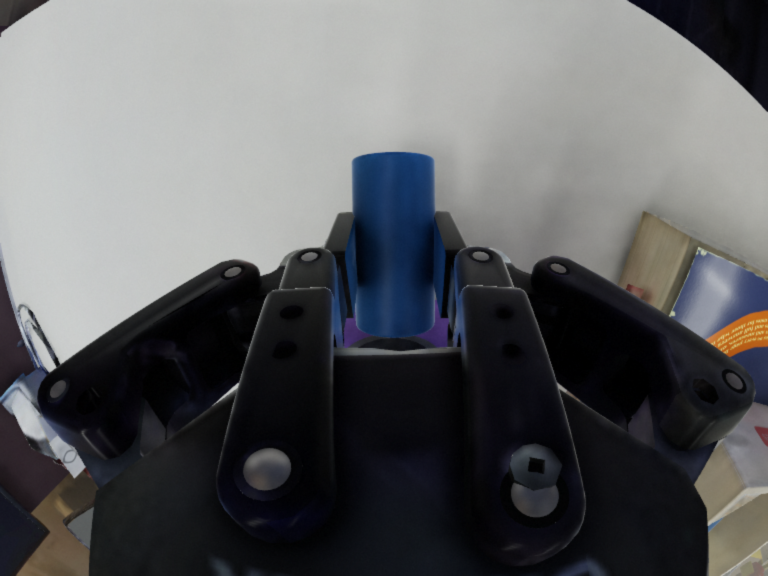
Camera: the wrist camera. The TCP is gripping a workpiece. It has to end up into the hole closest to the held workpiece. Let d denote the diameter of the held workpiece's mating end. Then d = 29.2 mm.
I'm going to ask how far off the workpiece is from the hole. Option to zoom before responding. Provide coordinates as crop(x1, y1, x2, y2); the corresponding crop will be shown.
crop(250, 80, 570, 400)
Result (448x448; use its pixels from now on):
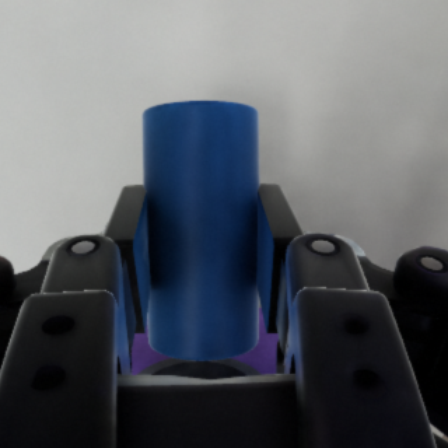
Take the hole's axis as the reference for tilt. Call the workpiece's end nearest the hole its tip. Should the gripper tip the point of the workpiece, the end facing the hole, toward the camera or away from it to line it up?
Away from it
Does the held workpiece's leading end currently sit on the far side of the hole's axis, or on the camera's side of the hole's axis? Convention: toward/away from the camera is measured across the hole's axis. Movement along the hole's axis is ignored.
far side
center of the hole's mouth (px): (198,392)
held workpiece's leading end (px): (203,342)
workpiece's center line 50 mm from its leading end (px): (200,150)
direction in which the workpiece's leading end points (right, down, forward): [0.02, 0.98, 0.21]
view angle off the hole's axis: 54°
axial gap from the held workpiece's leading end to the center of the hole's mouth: 11 mm
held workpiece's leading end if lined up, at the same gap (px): (197,356)
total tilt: 11°
